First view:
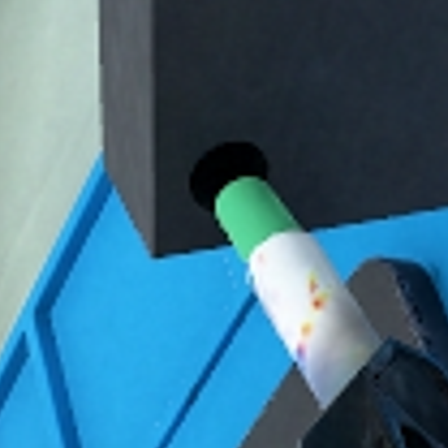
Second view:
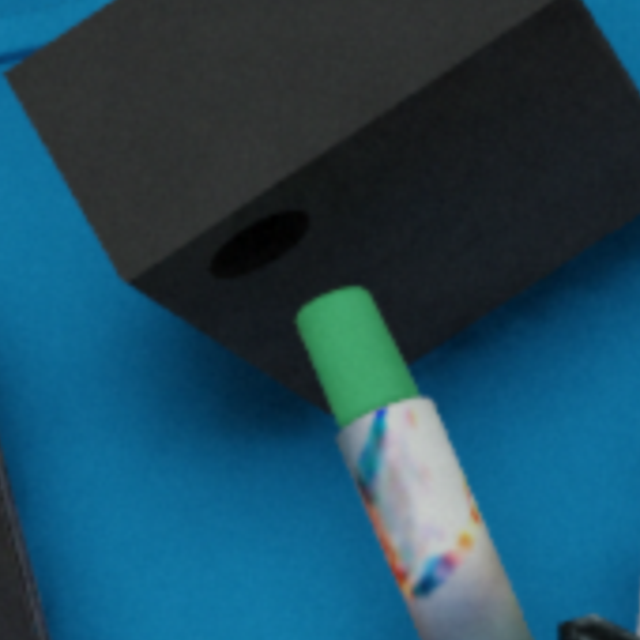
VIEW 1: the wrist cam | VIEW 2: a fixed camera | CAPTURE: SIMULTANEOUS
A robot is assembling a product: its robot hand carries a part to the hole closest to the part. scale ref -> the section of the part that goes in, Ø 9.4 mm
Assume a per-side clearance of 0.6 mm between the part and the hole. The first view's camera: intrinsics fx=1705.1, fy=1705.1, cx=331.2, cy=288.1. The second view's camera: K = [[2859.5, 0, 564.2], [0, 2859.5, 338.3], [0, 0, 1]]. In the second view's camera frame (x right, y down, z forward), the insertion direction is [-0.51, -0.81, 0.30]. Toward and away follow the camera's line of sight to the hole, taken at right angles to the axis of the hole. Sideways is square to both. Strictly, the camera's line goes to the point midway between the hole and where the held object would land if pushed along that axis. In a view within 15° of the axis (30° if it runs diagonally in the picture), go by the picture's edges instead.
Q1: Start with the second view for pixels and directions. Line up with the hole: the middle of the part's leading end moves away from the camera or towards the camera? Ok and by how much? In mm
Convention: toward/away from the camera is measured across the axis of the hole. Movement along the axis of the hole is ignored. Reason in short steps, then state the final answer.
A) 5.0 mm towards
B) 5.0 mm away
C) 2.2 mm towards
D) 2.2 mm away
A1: The second view: leading end at (330, 300), hole at (260, 244)
The first view: leading end at (240, 196), hole at (229, 177)
Let g be the gap along the axis, d the offset away from the second view's camera, and s the offset to the right in the second view
s ≈ 2.9 mm
In the second view it looks 7.6 mm out along the axis: 0.93 g + 0.37 d = 7.6
In the first view it looks -0.1 mm across the axis (right is positive): 0.82 d + 0.58 s = -0.1
Solving: g = 9.0 mm, d = -2.2 mm
Final answer: D
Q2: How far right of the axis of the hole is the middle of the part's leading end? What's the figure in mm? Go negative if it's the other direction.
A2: 2.9
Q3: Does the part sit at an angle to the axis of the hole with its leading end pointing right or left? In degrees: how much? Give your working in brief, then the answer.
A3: Leading end at (330, 300)
20 mm back along its center line: (412, 499)
If it were straight, that would be at (438, 481)
The difference has a component of 31.1 px left
At about 11.2 px/mm, that's 31.1 / 11.2 = 2.8 mm
Its tail end leans asin(2.8 / 20) = 8° that way, so its leading end points right
Final answer: Right, 8°
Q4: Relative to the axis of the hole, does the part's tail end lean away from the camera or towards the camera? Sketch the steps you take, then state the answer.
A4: If it were straight, the part would be seen about 70° from end-on
It's seen about 75° from end-on
Its tail end leans 75 - 70 = 5° away from the camera, so its leading end points towards the camera
Final answer: Away
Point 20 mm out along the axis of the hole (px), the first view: (283, 265)
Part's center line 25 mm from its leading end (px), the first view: (326, 338)
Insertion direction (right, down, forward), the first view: [-0.37, -0.57, 0.74]
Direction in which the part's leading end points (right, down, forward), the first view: [-0.42, -0.67, 0.61]
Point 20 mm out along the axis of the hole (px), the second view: (364, 421)
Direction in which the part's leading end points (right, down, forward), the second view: [-0.39, -0.90, 0.21]
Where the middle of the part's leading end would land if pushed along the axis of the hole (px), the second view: (282, 221)
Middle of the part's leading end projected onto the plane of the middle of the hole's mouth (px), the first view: (216, 158)
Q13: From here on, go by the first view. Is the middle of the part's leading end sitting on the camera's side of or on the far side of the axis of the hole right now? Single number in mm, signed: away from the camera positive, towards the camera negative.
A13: -3.6
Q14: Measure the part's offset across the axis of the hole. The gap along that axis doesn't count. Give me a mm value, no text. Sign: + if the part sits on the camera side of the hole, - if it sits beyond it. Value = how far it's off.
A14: 3.6
